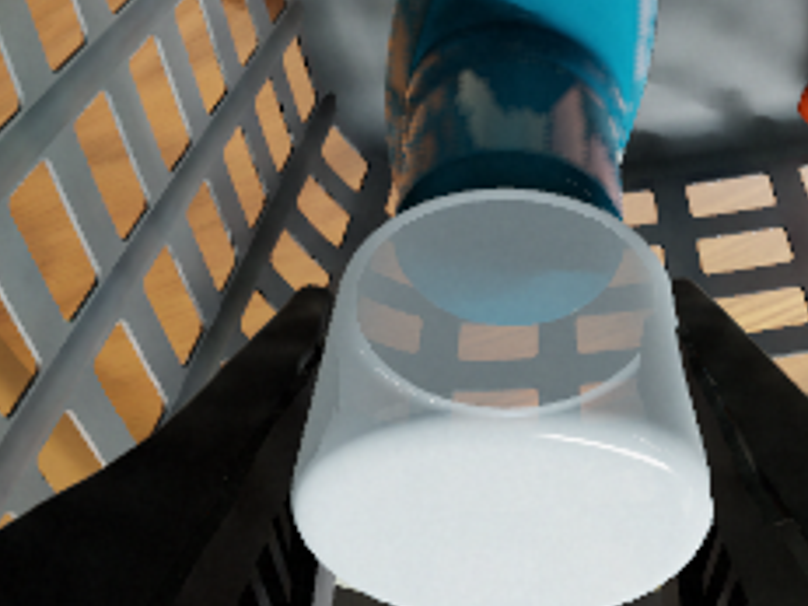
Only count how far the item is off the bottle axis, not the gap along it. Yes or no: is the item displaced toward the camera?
Yes
